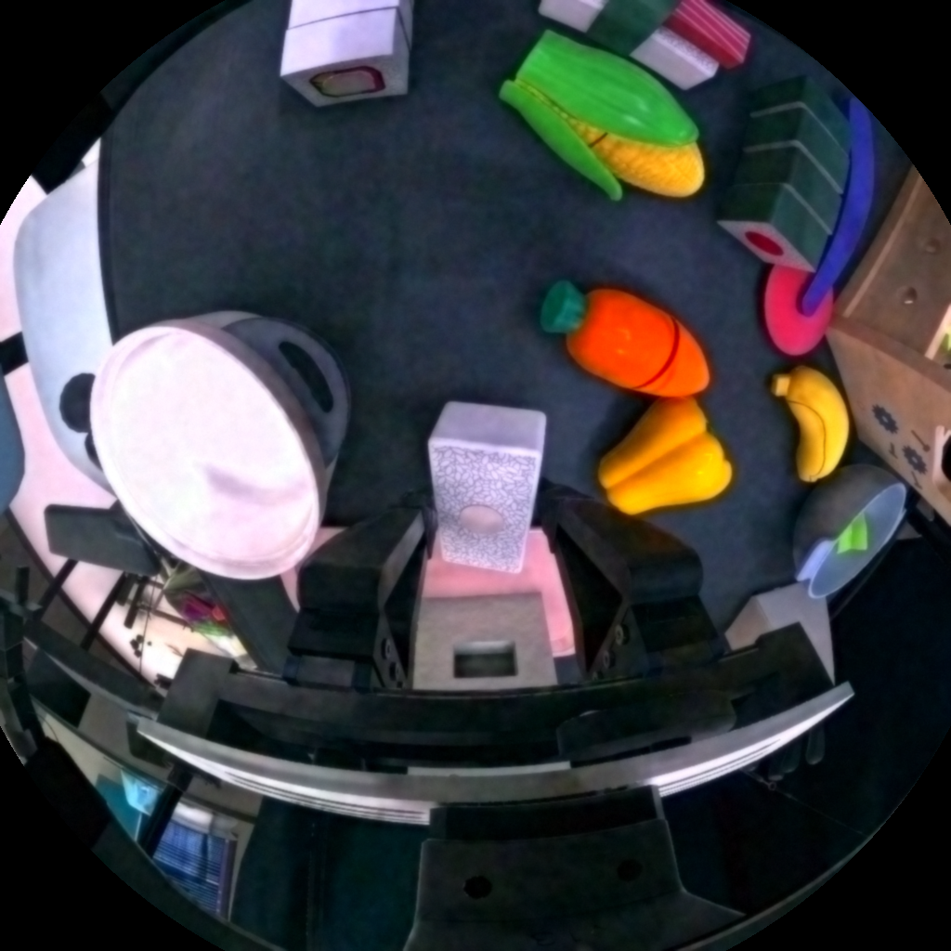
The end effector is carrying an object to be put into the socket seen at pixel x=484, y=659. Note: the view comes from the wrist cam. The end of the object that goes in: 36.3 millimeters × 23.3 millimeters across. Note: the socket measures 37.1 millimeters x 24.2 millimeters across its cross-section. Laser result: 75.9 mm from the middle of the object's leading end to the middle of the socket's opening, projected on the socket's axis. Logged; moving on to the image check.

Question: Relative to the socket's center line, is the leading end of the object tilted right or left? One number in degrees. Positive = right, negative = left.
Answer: 0
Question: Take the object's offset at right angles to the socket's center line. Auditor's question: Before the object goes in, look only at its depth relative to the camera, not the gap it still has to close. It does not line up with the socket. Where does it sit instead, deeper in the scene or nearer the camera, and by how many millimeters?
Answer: Deeper in the scene, 19 mm
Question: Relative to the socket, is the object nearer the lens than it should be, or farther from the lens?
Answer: Farther
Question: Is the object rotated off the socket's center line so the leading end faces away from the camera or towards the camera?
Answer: away
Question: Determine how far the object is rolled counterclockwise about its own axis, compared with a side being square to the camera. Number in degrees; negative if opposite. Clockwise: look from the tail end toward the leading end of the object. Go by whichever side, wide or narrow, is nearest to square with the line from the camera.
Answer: -10
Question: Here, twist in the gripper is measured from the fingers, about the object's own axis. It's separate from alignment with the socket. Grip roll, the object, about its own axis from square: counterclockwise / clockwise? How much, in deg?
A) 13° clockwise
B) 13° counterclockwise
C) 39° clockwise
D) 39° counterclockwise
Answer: A
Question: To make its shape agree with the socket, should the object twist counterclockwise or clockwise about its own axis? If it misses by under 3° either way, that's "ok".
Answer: counterclockwise
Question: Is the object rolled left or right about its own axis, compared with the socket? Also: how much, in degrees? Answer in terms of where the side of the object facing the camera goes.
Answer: left, 13°
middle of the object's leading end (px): (485, 547)
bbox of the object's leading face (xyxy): [442, 522, 526, 575]
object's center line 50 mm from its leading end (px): (487, 469)
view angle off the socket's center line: 27°
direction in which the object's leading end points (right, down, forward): [0.01, 0.71, 0.70]
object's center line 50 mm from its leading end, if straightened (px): (486, 455)
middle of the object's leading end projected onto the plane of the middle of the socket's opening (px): (484, 632)
